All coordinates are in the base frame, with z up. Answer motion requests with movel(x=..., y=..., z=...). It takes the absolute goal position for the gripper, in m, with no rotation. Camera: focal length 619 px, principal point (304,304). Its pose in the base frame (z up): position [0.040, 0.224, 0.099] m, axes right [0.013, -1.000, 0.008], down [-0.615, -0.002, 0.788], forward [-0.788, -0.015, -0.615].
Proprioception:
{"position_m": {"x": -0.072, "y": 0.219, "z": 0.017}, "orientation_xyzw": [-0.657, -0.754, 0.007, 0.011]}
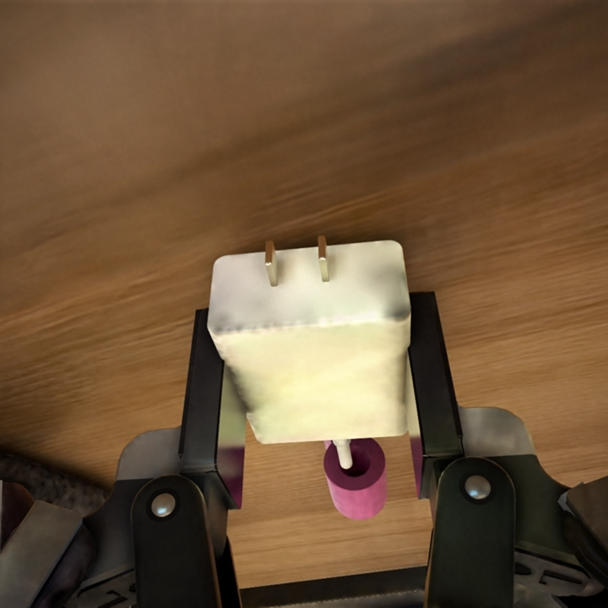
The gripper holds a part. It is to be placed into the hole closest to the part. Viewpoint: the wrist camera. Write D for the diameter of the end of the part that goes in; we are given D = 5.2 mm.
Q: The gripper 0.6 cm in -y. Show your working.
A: Now at {"x": -0.072, "y": 0.219, "z": 0.017}
Move by {"x": 0.000, "y": -0.006, "z": 0.000}
x: -0.072 + 0.000 = -0.072
y: 0.219 - 0.006 = 0.213
z: 0.017 + 0.000 = 0.017
Final answer: movel(x=-0.072, y=0.213, z=0.017)

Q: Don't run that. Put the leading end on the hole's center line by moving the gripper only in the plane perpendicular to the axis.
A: movel(x=-0.072, y=0.217, z=0.014)
